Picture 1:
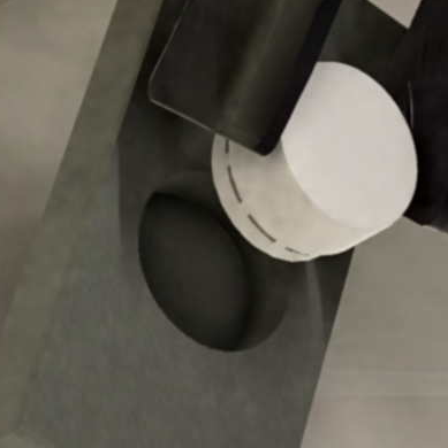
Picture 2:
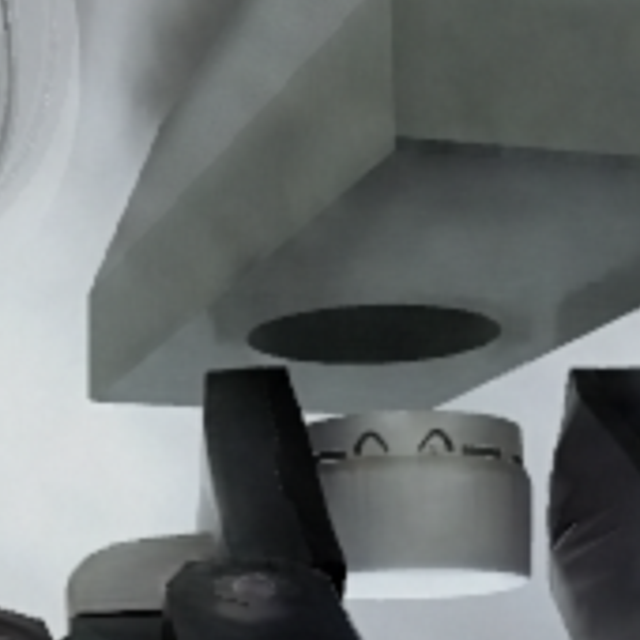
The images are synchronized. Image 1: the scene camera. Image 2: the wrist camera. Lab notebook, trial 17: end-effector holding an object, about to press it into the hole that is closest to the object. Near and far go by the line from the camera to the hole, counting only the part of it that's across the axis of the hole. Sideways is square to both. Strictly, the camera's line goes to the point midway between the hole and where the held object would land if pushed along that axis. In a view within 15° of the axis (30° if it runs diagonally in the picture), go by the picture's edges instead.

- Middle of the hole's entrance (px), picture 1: (215, 260)
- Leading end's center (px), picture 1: (278, 180)
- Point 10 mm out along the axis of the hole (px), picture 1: (265, 235)
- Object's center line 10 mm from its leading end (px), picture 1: (331, 154)
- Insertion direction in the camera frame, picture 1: [-0.55, 0.32, 0.77]
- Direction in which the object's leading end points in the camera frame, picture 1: [-0.55, 0.31, 0.77]
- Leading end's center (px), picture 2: (400, 433)
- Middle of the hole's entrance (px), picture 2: (372, 336)
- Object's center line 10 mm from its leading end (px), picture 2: (404, 546)
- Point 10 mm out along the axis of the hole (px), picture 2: (375, 442)
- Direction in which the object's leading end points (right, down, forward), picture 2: [0.00, -0.99, 0.16]
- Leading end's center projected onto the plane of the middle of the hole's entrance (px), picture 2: (397, 316)
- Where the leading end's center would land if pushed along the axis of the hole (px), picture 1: (225, 208)
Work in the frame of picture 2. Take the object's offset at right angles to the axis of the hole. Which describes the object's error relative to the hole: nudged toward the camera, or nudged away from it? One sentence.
It's nudged toward the camera.
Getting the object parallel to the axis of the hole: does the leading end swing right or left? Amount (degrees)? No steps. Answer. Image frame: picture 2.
Right, 0.4°
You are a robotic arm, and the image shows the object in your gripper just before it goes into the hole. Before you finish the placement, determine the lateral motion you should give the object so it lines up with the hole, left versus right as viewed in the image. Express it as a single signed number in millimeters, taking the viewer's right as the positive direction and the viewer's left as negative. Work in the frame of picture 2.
-2.3 mm
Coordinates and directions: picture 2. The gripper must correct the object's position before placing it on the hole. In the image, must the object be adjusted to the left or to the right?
To the left
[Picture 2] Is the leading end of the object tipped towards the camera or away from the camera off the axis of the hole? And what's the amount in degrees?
Towards, 0.2°
